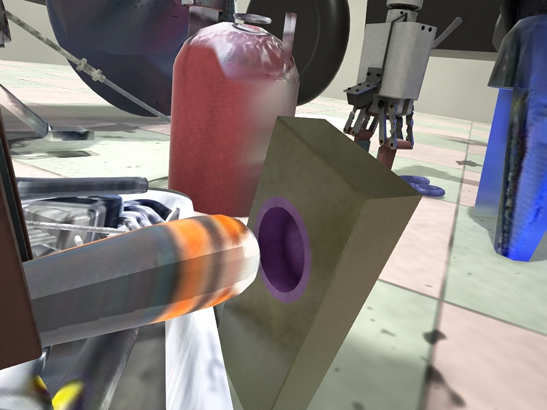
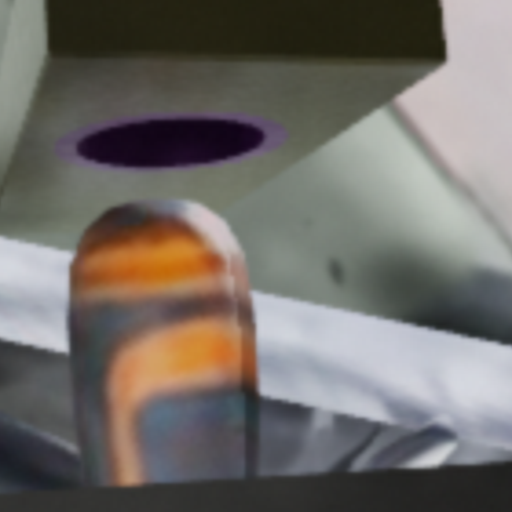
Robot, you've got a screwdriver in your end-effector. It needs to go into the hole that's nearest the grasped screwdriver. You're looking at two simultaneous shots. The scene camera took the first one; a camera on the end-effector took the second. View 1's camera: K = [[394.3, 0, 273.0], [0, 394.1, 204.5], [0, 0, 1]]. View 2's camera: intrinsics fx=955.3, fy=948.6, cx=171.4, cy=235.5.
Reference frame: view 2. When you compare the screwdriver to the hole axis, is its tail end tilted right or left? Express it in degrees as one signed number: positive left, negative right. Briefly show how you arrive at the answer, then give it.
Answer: Leading end at [153, 200]
30 mm back along its center line: [166, 400]
If it were straight, that would be at [165, 401]
The difference has a component of 0.4 px right
At about 6.83 px/mm, that's 0.4 / 6.83 = 0.1 mm
Its tail end leans asin(0.1 / 30) = 0° that way
Answer: 0

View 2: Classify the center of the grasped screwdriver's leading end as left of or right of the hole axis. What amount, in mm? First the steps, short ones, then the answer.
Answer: Leading end at [153, 200], hole at [170, 145]
Gap along the axis ≈ 8.3 mm
Pushed straight in, it lands at [150, 146]
Its miss has a component of 20.7 px left
Scale that way ≈ 6.62 px/mm
Offset = 20.7 / 6.62 = 3.1 mm
Answer: 3.1 mm left

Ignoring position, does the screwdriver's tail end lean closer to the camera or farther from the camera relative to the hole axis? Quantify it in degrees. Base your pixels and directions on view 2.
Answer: 7° farther

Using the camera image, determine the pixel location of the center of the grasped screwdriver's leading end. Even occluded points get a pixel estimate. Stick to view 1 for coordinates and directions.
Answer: [252, 248]

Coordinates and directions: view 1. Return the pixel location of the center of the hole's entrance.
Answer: [279, 249]

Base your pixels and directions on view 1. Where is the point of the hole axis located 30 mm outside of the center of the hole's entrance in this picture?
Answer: [192, 261]

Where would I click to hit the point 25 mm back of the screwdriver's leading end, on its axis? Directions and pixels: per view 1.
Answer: [178, 266]

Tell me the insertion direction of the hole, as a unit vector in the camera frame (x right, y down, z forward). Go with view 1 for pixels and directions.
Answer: [0.85, -0.06, 0.52]

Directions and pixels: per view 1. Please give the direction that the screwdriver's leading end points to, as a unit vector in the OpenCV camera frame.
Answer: [0.86, -0.17, 0.48]

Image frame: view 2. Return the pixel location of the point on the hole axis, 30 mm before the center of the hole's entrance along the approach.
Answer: [183, 343]

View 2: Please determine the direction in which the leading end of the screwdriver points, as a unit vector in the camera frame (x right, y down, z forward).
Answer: [-0.06, -1.00, 0.04]

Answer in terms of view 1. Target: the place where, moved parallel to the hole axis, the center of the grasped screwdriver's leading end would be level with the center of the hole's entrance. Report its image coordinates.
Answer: [274, 245]
